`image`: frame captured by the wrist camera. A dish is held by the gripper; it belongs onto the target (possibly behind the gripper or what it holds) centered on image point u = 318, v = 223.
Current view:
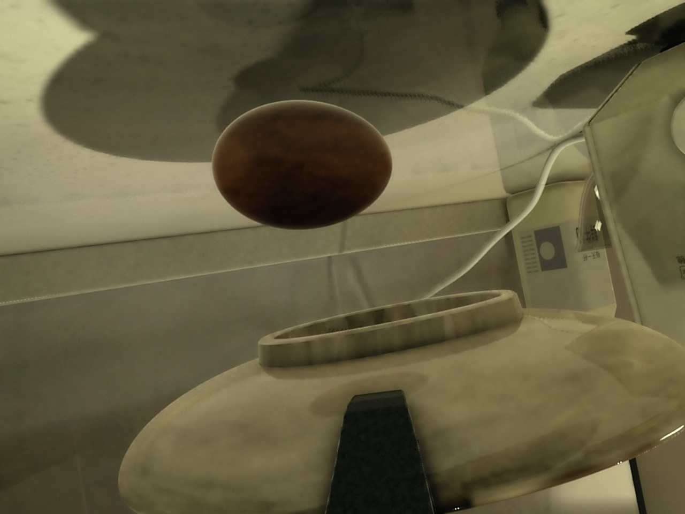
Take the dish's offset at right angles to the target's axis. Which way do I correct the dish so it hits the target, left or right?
left
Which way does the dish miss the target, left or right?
right
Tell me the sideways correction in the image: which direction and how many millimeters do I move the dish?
Left, 17.0 mm
